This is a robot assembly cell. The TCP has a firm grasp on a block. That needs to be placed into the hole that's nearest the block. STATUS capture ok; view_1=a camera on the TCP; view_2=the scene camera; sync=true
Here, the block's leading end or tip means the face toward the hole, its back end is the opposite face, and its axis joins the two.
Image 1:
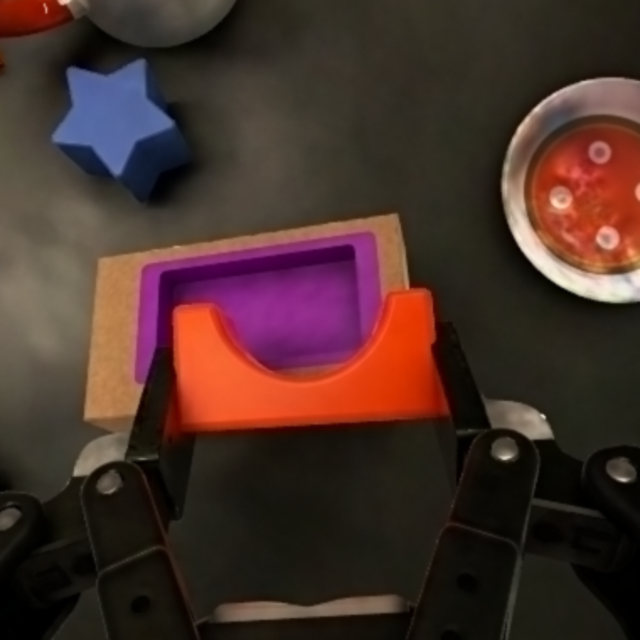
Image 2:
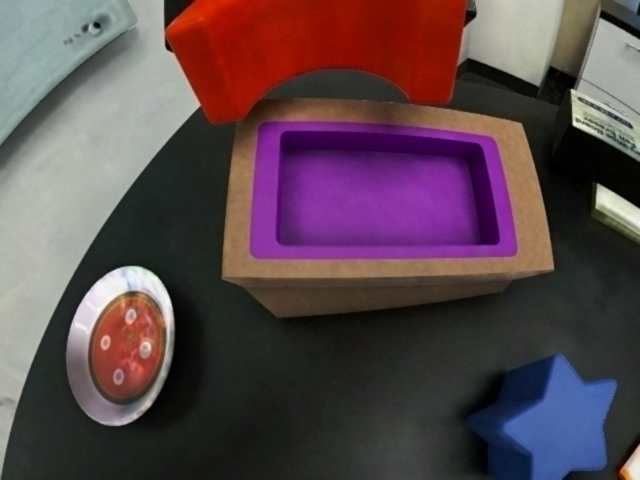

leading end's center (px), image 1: (309, 366)
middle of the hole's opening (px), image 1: (254, 307)
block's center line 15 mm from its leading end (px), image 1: (306, 363)
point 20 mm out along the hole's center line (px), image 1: (233, 283)
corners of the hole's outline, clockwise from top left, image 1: (159, 271), (354, 243), (362, 349), (154, 371)
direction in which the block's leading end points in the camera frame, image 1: [0.06, 0.15, 0.99]
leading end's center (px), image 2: (326, 78)
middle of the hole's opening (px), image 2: (395, 185)
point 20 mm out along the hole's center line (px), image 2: (418, 150)
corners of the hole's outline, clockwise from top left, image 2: (280, 131), (481, 143), (500, 245), (275, 245)
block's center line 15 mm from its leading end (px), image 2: (318, 30)
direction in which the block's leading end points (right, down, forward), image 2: [0.14, 0.45, 0.88]
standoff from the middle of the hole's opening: 14.5 mm
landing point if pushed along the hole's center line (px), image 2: (324, 110)
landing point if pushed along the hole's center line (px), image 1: (320, 379)

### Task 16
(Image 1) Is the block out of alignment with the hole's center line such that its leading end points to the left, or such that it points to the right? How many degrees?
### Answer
10 degrees left

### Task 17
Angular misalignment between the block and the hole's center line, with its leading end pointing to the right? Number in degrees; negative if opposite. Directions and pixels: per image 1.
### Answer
-10

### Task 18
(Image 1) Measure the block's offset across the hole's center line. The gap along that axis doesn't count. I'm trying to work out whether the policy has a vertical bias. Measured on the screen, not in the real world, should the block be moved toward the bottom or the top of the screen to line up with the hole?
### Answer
Top

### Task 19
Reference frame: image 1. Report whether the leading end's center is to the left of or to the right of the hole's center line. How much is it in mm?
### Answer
20.8 mm right

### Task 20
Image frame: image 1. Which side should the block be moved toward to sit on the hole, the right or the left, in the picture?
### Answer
left

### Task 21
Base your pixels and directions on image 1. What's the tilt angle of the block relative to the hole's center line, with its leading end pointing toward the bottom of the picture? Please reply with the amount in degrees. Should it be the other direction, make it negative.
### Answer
-13

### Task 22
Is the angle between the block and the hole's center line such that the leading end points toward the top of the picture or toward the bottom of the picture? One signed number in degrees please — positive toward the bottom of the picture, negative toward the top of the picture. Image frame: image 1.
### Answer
-13

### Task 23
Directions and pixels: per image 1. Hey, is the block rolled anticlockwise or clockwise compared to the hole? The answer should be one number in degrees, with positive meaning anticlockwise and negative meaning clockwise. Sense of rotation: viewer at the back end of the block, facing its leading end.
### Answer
-1

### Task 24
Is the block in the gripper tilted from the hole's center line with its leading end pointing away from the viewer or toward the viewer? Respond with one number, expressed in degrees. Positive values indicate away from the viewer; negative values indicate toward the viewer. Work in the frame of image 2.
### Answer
-10

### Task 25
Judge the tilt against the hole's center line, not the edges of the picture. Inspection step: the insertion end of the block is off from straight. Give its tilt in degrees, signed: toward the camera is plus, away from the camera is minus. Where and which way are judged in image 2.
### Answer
10°
